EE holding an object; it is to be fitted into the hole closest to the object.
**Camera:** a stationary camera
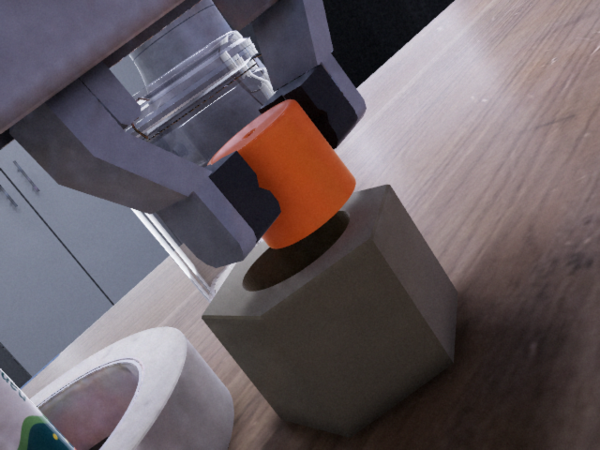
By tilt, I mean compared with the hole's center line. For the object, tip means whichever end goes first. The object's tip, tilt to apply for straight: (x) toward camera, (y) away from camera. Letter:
x
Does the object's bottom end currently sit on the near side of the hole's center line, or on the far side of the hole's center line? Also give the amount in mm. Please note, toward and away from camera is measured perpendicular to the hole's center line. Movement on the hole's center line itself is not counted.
4.1 mm to the near side
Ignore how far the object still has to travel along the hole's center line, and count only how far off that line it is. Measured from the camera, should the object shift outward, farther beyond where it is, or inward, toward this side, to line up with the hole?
Outward
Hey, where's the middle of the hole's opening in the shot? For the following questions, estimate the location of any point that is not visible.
[295, 249]
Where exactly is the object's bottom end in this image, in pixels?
[311, 211]
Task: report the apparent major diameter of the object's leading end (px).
110
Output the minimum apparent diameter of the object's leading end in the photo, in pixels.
33
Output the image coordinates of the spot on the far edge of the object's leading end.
[301, 200]
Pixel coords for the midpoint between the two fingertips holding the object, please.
[298, 190]
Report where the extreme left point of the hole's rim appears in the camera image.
[242, 285]
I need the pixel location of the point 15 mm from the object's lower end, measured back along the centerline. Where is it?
[273, 164]
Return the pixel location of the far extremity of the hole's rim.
[286, 234]
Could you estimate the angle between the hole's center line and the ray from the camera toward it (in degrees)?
73
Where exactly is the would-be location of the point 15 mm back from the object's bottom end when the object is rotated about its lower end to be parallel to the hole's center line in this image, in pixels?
[276, 161]
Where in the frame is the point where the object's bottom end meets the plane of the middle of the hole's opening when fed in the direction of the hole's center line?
[326, 233]
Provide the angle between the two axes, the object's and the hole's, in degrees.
5
